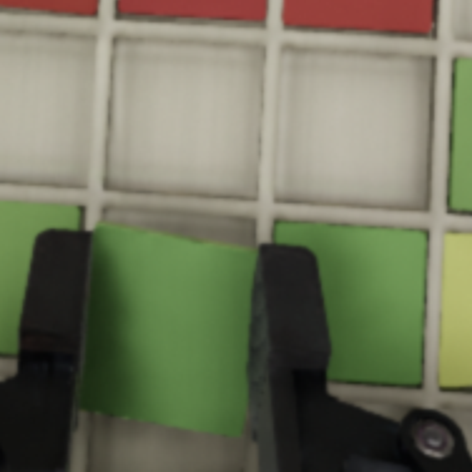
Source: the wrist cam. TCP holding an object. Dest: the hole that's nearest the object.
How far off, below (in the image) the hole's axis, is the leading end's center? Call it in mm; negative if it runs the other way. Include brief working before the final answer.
Leading end at (167, 323), hole at (174, 291)
Gap along the axis ≈ 25.5 mm
Pushed straight in, it lands at (171, 282)
Its miss has a component of 9.1 px up in the image
Scale that way ≈ 5.96 px/mm
Offset = 9.1 / 5.96 = 1.5 mm
=> -1.5

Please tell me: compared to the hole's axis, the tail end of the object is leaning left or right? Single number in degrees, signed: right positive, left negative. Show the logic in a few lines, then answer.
Leading end at (167, 323)
10 mm back along its center line: (169, 343)
If it were straight, that would be at (164, 344)
The difference has a component of 4.8 px right
At about 7.44 px/mm, that's 4.8 / 7.44 = 0.6 mm
Its tail end leans asin(0.6 / 10) = 3° that way, so its leading end points left
=> 3

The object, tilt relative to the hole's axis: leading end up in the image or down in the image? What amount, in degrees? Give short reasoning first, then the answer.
Leading end at (167, 323)
10 mm back along its center line: (169, 343)
If it were straight, that would be at (164, 344)
The difference has a component of 0.8 px up in the image
At about 7.59 px/mm, that's 0.8 / 7.59 = 0.1 mm
Its tail end leans asin(0.1 / 10) = 1° that way, so its leading end points down in the image
=> 1° down

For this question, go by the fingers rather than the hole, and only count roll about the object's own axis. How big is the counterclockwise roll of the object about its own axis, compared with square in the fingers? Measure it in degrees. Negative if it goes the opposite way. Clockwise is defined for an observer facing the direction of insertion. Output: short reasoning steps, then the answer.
Across its leading end, its midline runs from (79, 308) to (254, 339)
Square in the fingers, that would run from (78, 317) to (255, 329)
So it's rolled about 6° clockwise
=> -6

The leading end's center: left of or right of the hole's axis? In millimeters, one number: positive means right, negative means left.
-0.6

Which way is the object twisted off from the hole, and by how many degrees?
Clockwise, 7°

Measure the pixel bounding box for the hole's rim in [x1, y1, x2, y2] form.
[91, 207, 257, 377]

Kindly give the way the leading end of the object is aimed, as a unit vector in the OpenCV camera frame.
[-0.03, 0.07, 1.00]

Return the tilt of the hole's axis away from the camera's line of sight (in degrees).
14

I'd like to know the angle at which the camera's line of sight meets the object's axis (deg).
15
